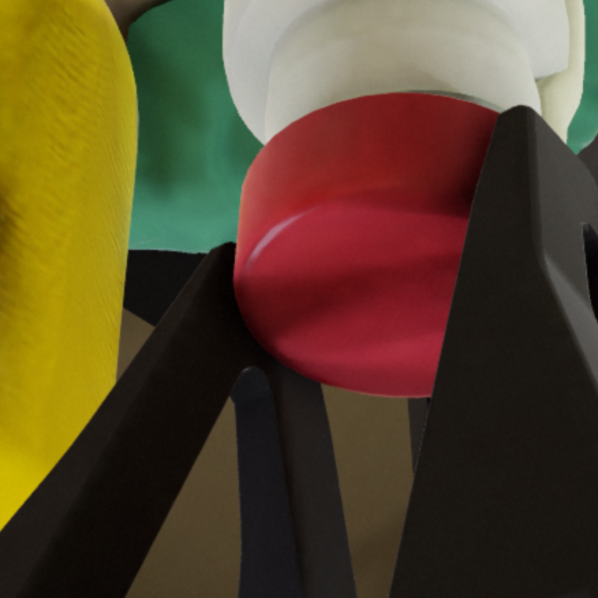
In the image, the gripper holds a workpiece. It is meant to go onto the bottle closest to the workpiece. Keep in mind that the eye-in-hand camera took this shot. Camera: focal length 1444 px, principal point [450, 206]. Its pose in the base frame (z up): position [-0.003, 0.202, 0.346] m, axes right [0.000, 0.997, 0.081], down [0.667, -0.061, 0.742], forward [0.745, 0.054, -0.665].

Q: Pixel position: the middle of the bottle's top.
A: [414, 190]
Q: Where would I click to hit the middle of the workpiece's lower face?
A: [406, 212]
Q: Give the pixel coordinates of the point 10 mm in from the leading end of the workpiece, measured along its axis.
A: [405, 278]
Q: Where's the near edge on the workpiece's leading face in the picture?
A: [396, 91]
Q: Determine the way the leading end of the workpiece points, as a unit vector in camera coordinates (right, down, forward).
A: [-0.01, -0.74, 0.68]
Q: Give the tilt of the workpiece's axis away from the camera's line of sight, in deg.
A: 48
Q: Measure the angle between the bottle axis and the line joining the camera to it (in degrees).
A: 48
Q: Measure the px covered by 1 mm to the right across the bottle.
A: 8.4
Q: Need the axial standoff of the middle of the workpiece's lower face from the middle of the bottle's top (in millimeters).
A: 5
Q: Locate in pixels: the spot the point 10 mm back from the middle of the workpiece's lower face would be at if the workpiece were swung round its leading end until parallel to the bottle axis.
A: [412, 279]
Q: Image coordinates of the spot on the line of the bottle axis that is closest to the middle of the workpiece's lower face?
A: [417, 219]
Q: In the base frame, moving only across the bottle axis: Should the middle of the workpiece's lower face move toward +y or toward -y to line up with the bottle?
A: +y
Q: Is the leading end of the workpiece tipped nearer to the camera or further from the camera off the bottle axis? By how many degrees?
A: 1° further
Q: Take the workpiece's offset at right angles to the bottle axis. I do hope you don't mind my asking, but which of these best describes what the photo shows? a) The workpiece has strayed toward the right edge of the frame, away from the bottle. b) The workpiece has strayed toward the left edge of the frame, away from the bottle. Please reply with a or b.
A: b
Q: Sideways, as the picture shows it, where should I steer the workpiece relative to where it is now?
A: Further right
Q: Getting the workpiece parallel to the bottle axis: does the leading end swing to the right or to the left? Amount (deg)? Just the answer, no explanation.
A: 4° left
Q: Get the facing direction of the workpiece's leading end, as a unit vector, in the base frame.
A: [0.01, 0.07, -1.00]
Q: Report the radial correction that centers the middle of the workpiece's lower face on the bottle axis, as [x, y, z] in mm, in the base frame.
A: [1.4, 1.2, 0.0]
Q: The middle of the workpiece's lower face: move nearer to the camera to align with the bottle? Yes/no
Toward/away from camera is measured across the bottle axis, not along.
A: no
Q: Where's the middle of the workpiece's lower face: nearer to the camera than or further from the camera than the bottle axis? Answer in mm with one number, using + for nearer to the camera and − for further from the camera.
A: 1
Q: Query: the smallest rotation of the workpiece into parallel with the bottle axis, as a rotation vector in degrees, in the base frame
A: [-4, 1, 0]
